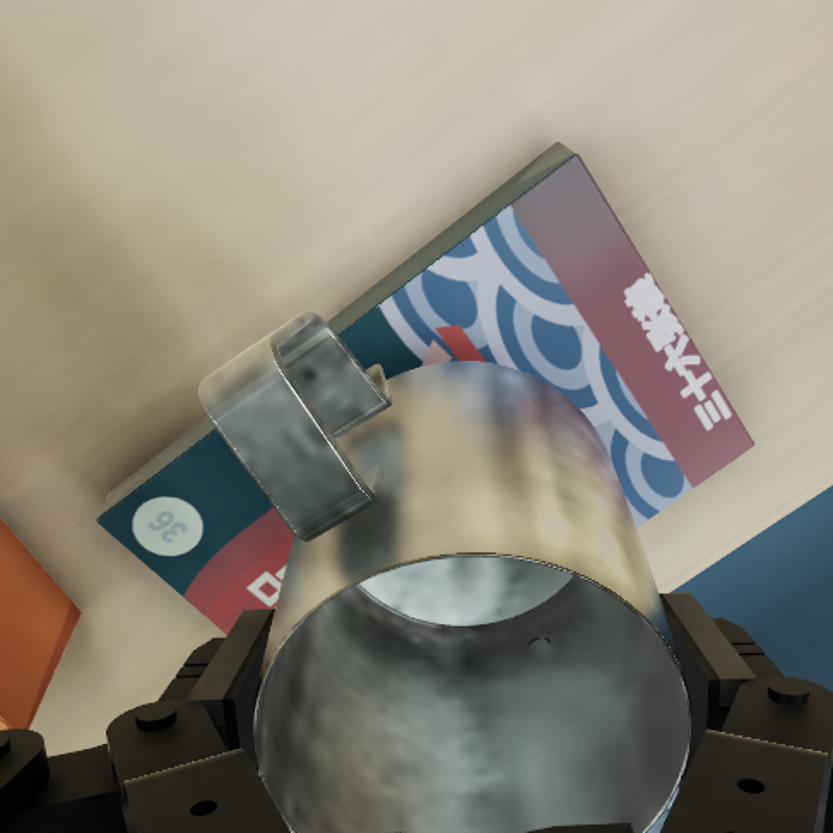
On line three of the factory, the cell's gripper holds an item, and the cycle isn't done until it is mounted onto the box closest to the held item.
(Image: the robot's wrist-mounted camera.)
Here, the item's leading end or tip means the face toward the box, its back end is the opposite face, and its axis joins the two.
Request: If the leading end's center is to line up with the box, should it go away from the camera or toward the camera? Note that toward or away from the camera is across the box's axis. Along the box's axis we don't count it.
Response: away
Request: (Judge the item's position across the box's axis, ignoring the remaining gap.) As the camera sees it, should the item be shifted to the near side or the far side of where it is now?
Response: the far side
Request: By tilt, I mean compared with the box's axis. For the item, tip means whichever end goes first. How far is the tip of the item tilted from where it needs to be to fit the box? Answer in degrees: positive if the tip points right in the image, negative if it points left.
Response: +9°
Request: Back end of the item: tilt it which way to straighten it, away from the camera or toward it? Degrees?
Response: Away from the camera, 6°
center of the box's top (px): (445, 481)
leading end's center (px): (463, 506)
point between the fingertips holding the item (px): (469, 653)
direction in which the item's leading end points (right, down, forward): [-0.02, -0.42, 0.91]
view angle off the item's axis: 25 degrees
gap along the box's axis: 27 mm
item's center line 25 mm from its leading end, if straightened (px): (487, 562)
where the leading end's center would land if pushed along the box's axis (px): (443, 457)
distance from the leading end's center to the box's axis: 7 mm
